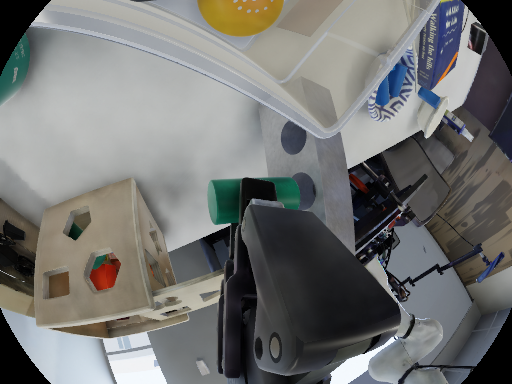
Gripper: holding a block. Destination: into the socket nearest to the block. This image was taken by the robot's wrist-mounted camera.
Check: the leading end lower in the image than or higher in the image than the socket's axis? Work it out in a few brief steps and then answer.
Leading end at (289, 195), socket at (301, 191)
Gap along the axis ≈ 16.4 mm
Pushed straight in, it lands at (303, 193)
Its miss has a component of 2.8 px down in the image
Scale that way ≈ 1.2 px/mm
Offset = 2.8 / 1.2 = 2.3 mm
Answer: lower
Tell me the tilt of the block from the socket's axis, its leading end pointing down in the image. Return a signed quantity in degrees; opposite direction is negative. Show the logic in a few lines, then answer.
Leading end at (289, 195)
50 mm back along its center line: (226, 201)
If it were straight, that would be at (231, 203)
The difference has a component of 2.3 px up in the image
At about 1.55 px/mm, that's 2.3 / 1.55 = 1.5 mm
Its tail end leans asin(1.5 / 50) = 2° that way, so its leading end points down in the image
Answer: 2
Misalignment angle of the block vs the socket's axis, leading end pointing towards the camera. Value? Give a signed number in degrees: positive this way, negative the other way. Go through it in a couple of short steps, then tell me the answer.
If it were straight, the block would be seen about 46° from end-on
It's seen about 55° from end-on
Its tail end leans 55 - 46 = 9° away from the camera, so its leading end points towards the camera
Answer: 9
